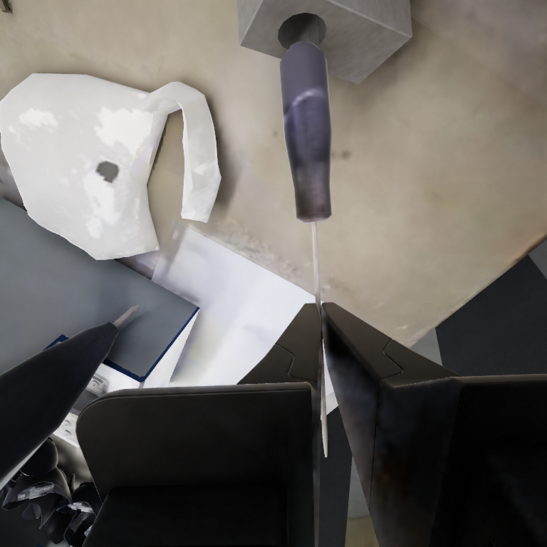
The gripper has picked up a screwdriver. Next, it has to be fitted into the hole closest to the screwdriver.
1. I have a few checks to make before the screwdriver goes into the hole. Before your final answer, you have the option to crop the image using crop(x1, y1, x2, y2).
crop(180, 0, 480, 300)
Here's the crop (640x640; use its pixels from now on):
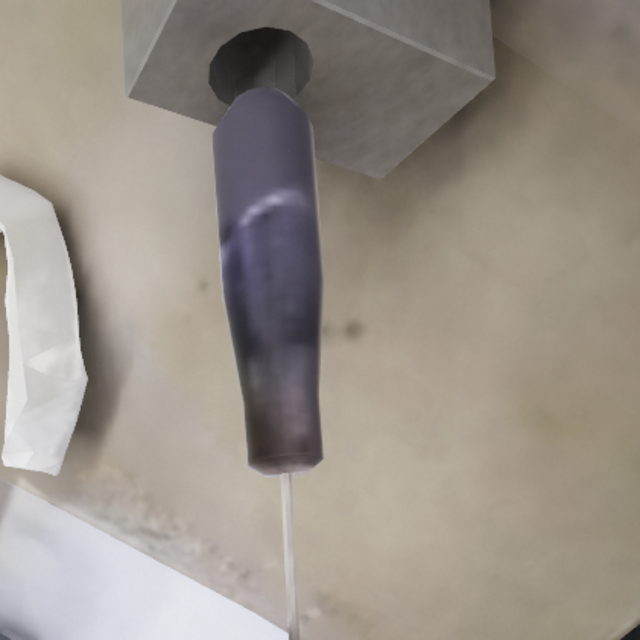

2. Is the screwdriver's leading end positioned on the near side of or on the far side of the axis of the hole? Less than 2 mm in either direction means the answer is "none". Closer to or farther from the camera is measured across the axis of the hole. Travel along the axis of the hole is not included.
none

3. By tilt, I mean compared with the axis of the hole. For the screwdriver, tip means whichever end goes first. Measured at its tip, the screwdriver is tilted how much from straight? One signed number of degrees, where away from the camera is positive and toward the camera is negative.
-3°

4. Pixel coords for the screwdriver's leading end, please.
(259, 108)

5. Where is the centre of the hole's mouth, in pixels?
(260, 72)

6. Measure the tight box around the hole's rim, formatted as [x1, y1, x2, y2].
[208, 27, 312, 111]

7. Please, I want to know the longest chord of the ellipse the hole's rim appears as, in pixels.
106

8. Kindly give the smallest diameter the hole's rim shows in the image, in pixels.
81

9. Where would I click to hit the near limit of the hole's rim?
(258, 27)

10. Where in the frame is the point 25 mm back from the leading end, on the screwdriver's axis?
(270, 266)

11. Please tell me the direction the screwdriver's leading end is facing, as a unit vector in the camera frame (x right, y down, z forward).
[-0.07, -1.00, 0.01]

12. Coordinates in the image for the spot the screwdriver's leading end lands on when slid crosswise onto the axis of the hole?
(262, 109)

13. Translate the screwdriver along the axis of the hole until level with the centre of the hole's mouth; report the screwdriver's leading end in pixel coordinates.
(257, 71)
